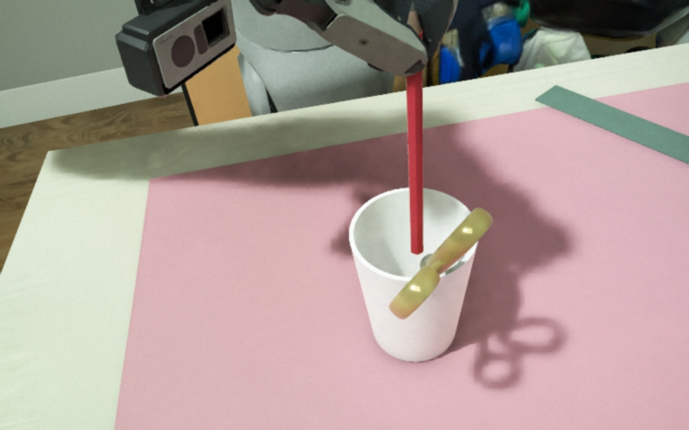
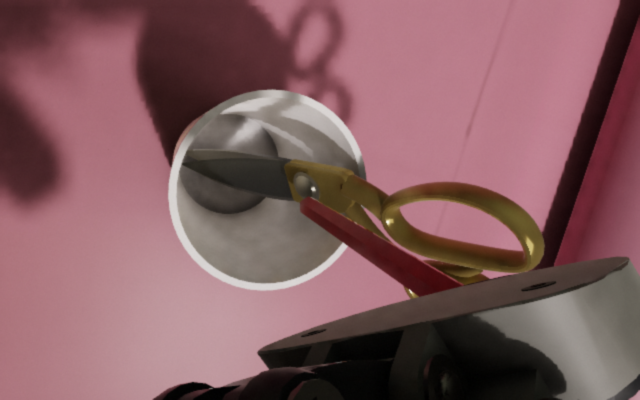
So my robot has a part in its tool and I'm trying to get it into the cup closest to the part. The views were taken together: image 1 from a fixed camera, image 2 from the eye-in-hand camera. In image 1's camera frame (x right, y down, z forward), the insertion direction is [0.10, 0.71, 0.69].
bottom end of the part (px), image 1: (417, 249)
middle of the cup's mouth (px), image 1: (412, 231)
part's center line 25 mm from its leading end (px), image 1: (416, 221)
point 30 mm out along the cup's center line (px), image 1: (412, 197)
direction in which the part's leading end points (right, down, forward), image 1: [0.10, 0.73, 0.68]
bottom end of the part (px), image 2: (308, 206)
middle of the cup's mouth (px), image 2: (272, 192)
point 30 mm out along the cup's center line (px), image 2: (291, 205)
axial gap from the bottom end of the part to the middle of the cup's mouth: 0.2 mm
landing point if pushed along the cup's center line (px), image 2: (308, 206)
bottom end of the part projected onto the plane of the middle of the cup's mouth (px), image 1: (417, 250)
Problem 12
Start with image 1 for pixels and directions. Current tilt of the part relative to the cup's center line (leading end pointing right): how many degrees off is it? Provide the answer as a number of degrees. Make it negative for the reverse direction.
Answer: 0
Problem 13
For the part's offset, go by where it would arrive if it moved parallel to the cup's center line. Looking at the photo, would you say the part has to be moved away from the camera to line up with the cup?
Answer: Yes
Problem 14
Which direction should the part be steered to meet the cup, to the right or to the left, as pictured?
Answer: It should be steered to the left.
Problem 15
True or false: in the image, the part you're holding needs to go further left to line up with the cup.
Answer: True
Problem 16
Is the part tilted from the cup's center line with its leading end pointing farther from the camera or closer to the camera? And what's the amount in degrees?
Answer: 1 degree closer
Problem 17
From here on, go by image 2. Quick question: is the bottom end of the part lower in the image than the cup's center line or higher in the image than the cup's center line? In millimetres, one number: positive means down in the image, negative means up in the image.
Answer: 6.6
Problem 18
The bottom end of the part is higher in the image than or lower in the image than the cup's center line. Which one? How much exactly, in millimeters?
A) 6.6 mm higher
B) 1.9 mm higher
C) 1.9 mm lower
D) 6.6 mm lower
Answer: D
